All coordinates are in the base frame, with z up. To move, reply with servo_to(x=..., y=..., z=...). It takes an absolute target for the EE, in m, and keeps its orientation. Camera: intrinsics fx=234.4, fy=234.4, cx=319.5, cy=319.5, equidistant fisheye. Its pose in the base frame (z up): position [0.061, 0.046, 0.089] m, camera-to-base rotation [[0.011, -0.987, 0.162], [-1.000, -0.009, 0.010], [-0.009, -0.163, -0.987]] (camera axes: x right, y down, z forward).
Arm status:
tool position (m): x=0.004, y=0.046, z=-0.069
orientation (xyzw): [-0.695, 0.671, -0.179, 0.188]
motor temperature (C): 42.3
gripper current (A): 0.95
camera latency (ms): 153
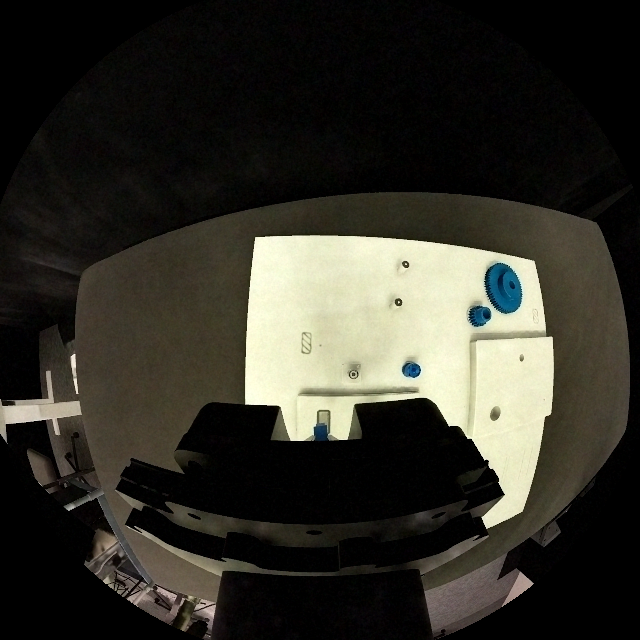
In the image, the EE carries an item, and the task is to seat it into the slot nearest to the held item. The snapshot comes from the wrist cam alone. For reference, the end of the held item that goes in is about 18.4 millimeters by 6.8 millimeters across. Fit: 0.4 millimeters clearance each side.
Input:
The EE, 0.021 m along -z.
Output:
servo_to(x=0.004, y=0.046, z=-0.090)
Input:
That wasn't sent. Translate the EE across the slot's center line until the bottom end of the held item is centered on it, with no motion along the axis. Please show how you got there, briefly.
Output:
Now at x=0.004, y=0.046, z=-0.069
Move by x=0.000, y=-0.002, z=0.000
x: 0.004 + 0.000 = 0.004
y: 0.046 - 0.002 = 0.044
z: -0.069 + 0.000 = -0.069
Answer: servo_to(x=0.004, y=0.044, z=-0.069)
